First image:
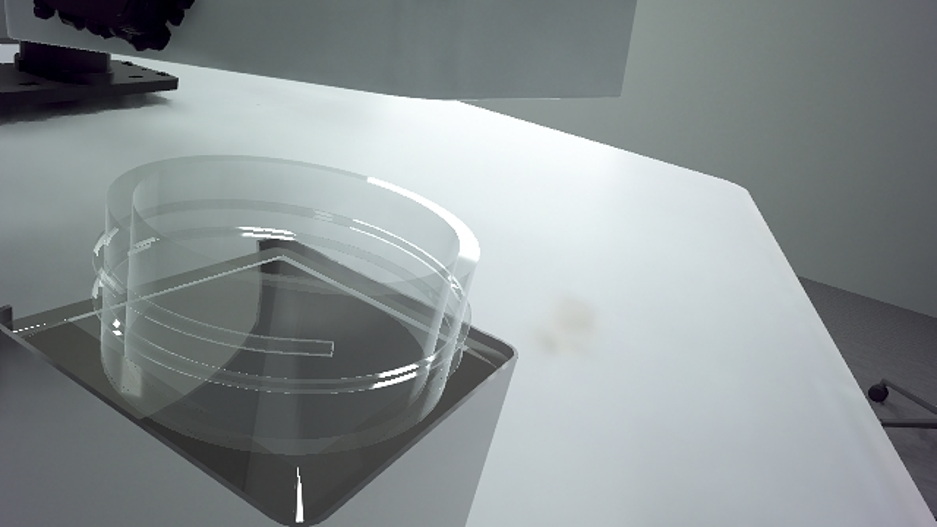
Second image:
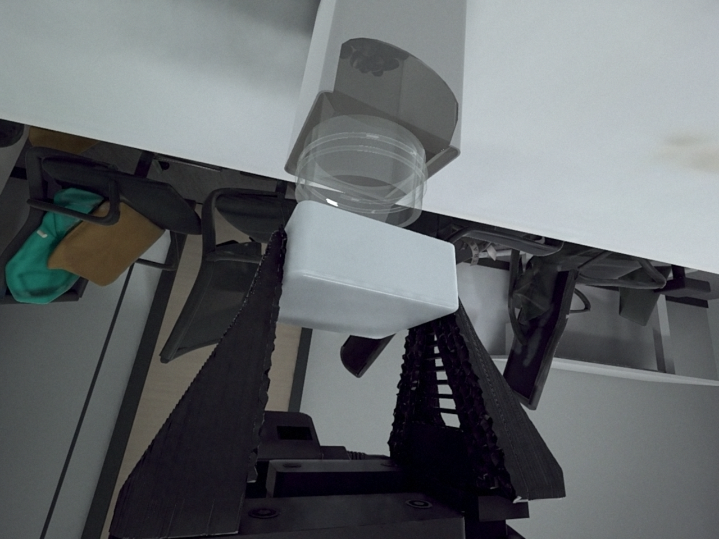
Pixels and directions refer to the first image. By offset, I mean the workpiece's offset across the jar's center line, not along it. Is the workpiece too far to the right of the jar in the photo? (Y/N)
Y
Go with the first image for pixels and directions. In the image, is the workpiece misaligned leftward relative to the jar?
No
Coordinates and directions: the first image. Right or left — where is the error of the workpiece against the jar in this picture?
Right
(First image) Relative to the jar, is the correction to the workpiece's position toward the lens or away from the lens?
Away from the lens
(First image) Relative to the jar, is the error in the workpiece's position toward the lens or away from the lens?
Toward the lens
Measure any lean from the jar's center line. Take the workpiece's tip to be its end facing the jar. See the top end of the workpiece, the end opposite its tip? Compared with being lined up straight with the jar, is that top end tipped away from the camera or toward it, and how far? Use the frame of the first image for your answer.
Away from the camera, 6 degrees.
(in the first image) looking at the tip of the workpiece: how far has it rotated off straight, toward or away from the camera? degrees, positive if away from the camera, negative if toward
-6°
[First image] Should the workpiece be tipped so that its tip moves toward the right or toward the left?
Its tip should move toward the left.
